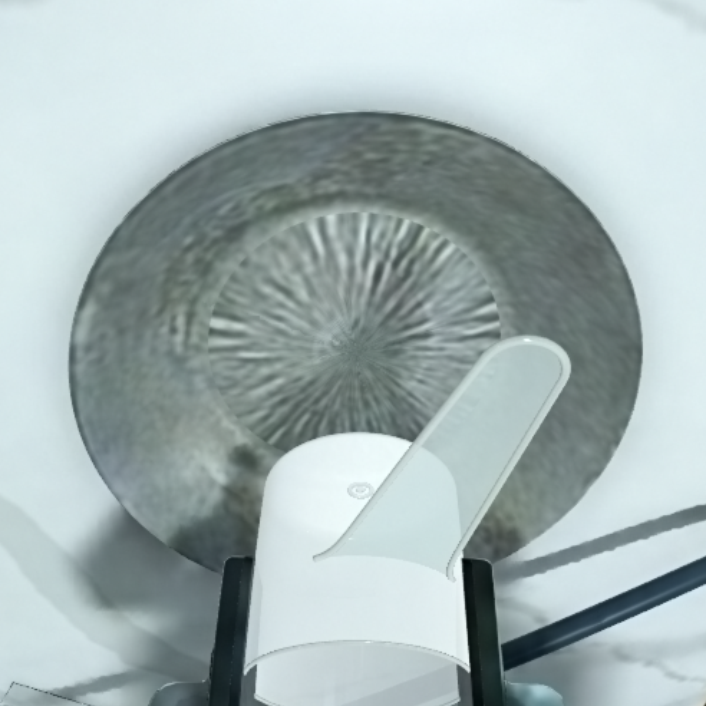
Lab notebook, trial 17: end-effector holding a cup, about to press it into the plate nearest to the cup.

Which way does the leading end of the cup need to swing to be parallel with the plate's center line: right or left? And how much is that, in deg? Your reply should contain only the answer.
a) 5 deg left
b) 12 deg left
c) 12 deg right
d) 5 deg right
a

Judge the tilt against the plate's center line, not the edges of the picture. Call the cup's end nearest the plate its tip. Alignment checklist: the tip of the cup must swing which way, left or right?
left

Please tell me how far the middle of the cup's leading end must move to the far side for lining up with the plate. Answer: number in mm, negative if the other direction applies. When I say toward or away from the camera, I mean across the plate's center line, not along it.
-18.0

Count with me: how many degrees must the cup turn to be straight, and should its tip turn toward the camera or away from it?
13 degrees, away from the camera.

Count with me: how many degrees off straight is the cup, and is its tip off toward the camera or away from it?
13 degrees, toward the camera.

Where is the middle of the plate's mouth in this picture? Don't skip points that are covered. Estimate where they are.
(359, 408)

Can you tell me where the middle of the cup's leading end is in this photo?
(360, 488)

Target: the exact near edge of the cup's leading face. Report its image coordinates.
(354, 427)

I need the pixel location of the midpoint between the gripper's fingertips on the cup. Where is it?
(359, 570)

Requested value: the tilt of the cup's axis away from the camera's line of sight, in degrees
54

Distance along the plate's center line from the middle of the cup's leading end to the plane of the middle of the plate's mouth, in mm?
6.8 mm

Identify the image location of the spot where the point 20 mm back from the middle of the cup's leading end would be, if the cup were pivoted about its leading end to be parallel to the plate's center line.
(365, 550)

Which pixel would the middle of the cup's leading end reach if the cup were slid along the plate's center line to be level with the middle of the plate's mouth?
(359, 469)

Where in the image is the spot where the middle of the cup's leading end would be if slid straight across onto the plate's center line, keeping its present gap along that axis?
(360, 426)

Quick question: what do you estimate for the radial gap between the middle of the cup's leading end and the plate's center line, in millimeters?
18.0
